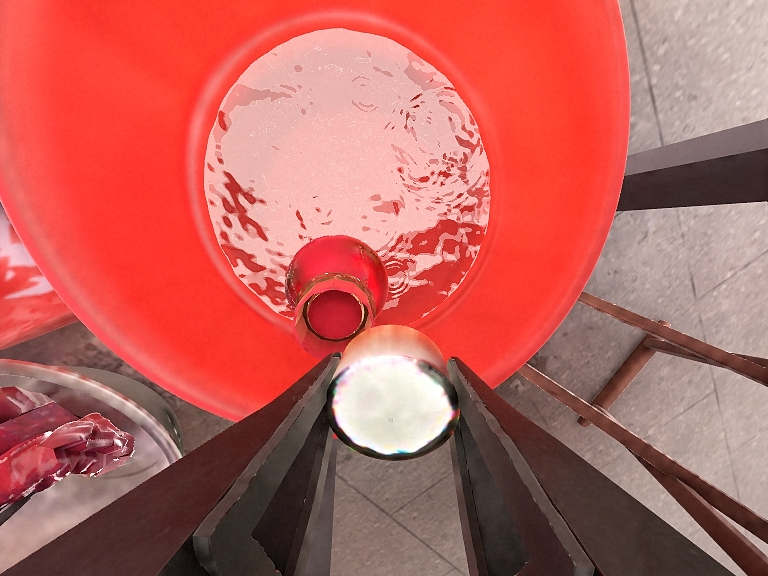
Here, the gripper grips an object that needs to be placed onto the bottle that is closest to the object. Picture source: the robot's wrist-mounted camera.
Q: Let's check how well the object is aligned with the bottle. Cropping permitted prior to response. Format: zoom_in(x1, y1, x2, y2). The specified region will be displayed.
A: zoom_in(250, 200, 510, 460)
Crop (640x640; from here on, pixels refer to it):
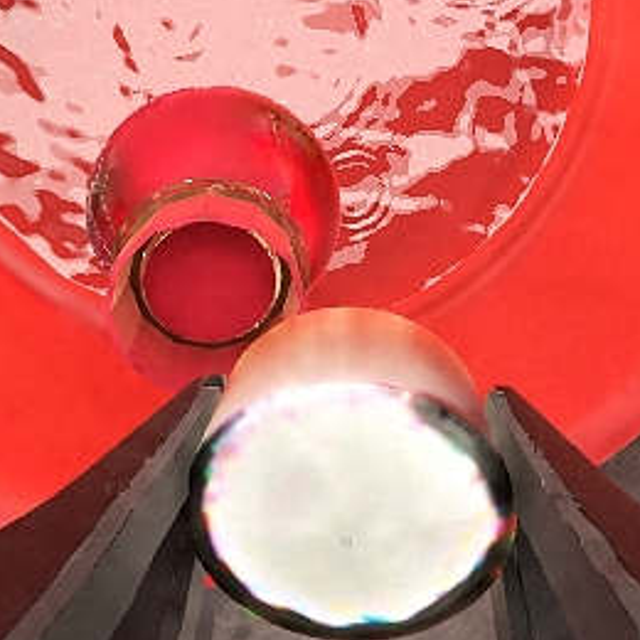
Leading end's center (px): (350, 420)
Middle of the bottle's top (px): (207, 309)
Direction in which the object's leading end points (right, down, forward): [0.06, -0.30, 0.95]
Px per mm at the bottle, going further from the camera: 4.6
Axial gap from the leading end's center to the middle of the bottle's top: 21 mm
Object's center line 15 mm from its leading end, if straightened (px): (368, 480)
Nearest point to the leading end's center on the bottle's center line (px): (199, 363)
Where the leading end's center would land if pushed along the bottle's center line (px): (331, 359)

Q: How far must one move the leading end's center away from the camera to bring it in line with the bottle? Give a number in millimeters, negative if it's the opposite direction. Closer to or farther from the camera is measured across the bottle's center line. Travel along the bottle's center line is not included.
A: -15

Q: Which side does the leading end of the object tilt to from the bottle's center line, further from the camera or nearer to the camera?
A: Nearer

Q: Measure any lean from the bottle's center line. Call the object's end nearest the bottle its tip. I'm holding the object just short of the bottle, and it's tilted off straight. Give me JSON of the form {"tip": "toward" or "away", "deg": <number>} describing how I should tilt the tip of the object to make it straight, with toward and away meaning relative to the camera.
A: {"tip": "away", "deg": 2}

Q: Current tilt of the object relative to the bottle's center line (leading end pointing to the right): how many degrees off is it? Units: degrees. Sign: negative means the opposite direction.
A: 12

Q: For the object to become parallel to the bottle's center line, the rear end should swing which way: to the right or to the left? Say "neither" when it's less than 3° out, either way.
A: Right
